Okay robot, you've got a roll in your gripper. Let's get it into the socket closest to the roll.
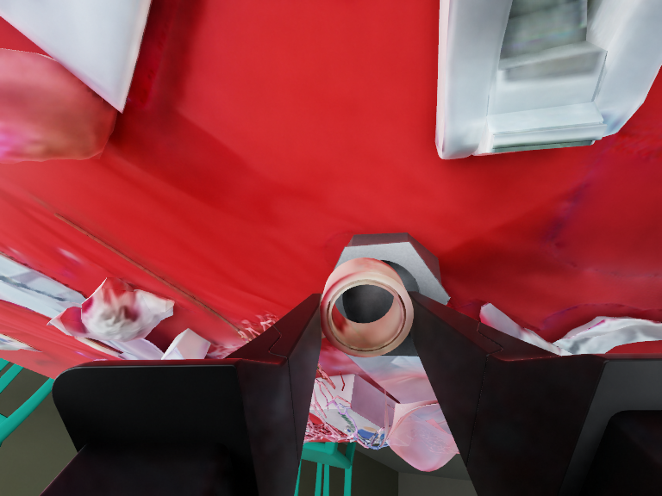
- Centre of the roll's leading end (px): (363, 295)
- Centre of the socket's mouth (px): (380, 299)
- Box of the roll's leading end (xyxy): [324, 257, 404, 331]
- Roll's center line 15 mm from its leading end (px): (365, 313)
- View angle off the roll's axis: 27°
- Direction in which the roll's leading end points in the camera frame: [0.07, -0.27, 0.96]
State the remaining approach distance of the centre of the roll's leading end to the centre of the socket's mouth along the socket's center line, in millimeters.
Hard to tell when looking along the axis: about 0 to 12 mm. A side view would settle it.
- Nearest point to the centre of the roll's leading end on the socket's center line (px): (379, 302)
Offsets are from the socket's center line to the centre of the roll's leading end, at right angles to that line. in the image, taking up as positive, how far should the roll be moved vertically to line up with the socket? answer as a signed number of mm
-2.8 mm
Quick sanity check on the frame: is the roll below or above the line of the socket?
Above
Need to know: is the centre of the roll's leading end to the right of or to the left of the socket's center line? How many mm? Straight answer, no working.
Left, 7.1 mm
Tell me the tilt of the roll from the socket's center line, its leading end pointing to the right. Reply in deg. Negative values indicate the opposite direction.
-9
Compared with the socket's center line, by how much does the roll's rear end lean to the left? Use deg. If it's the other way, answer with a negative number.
-9
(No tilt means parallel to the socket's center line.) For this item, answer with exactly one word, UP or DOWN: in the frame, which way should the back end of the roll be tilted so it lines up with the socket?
UP
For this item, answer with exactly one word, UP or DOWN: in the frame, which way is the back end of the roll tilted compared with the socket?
DOWN
